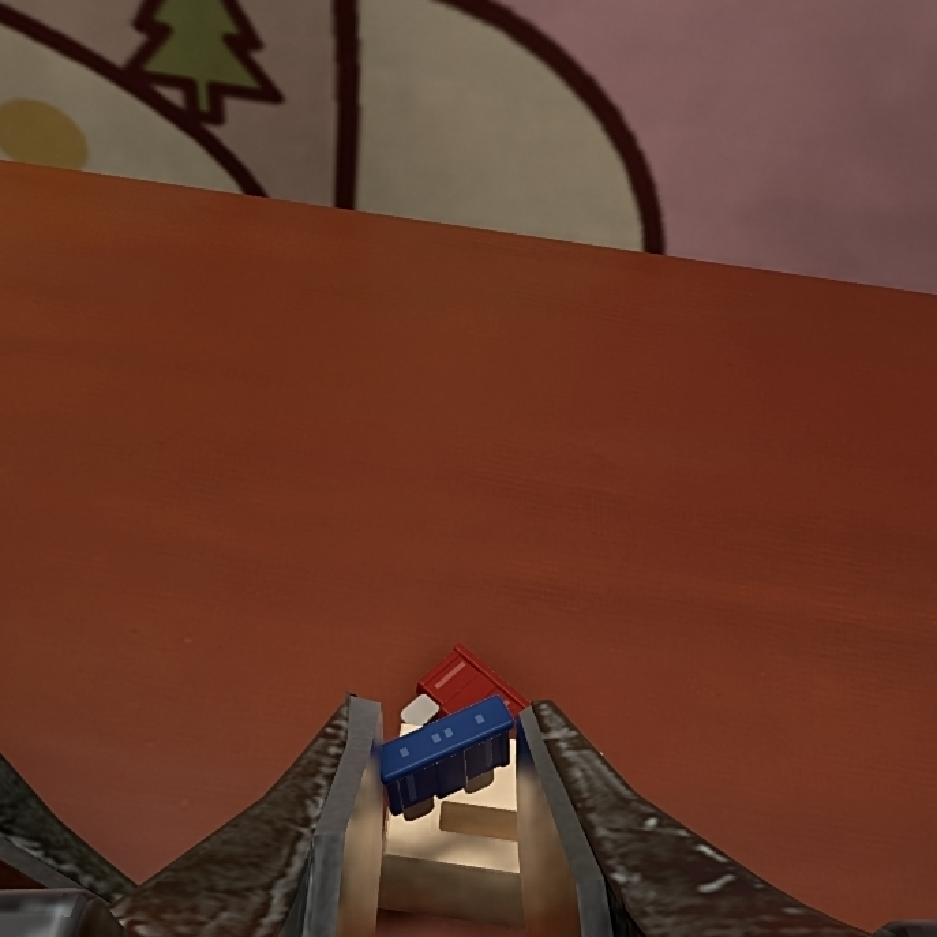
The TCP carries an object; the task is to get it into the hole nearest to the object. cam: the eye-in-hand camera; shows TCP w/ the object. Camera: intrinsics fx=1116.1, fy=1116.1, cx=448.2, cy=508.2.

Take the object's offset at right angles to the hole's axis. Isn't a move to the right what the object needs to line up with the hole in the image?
Yes

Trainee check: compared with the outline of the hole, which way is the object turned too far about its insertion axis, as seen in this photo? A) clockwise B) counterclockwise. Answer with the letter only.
B

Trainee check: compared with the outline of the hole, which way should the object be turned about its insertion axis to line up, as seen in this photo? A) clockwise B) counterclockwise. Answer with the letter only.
A

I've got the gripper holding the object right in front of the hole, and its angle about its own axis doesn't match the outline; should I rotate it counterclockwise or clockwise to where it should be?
Rotate it 31° clockwise.

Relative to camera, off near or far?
Near

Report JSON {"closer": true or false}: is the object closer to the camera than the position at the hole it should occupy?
{"closer": true}

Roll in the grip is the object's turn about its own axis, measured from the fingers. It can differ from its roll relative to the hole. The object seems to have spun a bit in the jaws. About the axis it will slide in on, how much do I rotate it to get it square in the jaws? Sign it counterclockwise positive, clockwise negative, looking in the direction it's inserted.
-25°

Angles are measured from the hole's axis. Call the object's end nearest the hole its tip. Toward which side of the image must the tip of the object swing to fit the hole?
Left
